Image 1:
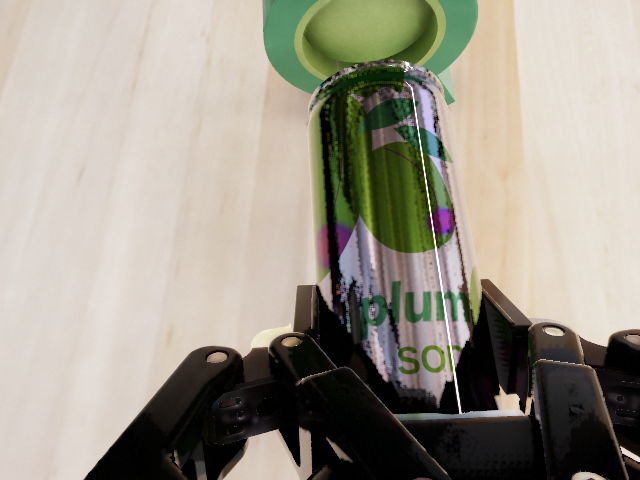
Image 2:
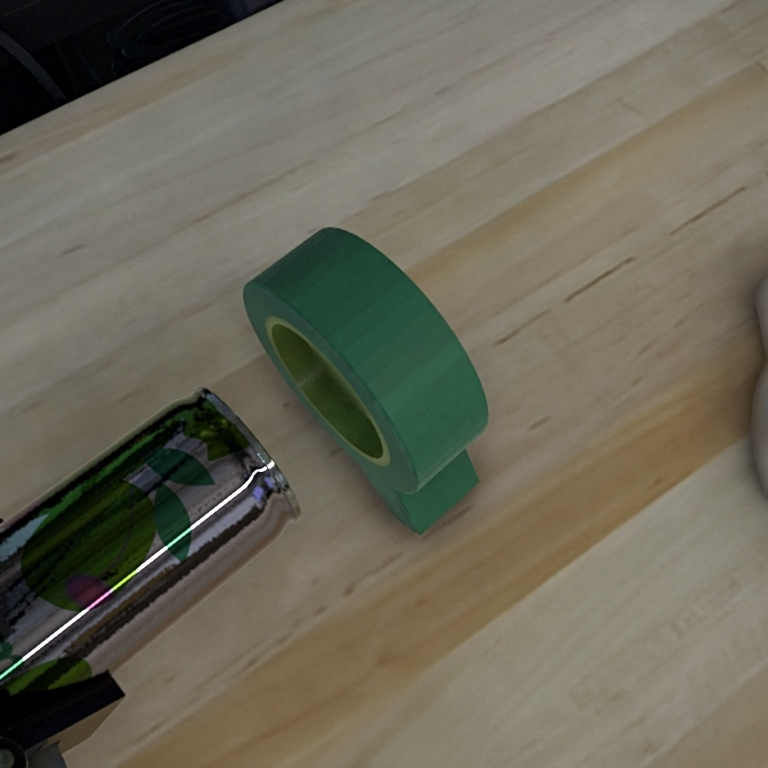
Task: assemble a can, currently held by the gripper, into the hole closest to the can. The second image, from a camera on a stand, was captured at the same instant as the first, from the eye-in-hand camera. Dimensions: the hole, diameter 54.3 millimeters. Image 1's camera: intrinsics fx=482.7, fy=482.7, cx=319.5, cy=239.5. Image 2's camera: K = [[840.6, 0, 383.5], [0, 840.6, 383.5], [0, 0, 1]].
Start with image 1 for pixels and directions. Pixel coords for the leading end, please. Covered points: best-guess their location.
[375, 106]
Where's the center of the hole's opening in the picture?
[369, 40]
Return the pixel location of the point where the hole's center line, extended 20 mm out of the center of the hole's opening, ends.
[374, 82]
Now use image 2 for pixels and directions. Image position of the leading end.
[249, 452]
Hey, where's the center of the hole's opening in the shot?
[326, 392]
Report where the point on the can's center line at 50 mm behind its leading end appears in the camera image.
[112, 557]
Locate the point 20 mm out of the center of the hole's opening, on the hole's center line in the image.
[277, 432]
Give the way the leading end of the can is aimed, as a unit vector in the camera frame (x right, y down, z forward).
[0.74, -0.58, 0.33]
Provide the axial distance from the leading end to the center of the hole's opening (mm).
30.8 mm
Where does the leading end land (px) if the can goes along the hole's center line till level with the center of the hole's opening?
[324, 391]
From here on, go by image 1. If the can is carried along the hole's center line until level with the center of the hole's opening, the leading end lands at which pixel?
[367, 40]
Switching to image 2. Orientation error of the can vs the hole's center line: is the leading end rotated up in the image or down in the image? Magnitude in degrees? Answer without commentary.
down, 1.3°
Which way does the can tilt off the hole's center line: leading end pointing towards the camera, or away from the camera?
away
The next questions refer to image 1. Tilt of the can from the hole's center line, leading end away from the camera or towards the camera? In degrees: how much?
away, 3.2°
